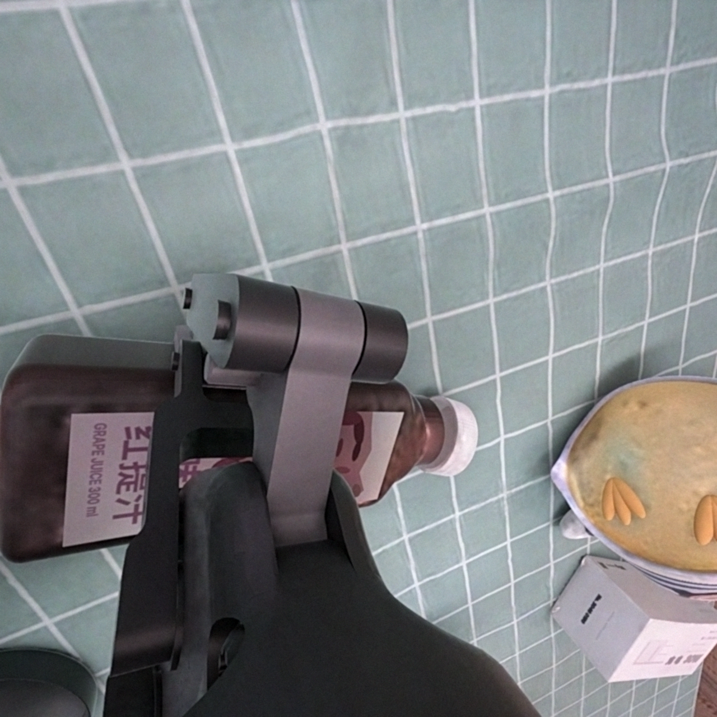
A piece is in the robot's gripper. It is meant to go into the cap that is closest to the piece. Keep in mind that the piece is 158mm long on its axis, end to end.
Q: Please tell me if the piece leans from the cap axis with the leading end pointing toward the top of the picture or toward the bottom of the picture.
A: up
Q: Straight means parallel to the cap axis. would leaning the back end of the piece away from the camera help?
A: yes
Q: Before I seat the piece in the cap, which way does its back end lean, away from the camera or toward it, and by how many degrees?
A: Toward the camera, by 9.6 degrees.
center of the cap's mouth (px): (431,433)
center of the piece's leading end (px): (419,430)
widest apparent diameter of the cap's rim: 70 px
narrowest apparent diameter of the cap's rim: 42 px
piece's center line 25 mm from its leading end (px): (381,431)
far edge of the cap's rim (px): (412,428)
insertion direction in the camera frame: [0.87, 0.29, 0.39]
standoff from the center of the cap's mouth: 8 mm
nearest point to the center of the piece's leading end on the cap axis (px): (419,430)
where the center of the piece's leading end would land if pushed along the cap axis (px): (432,433)
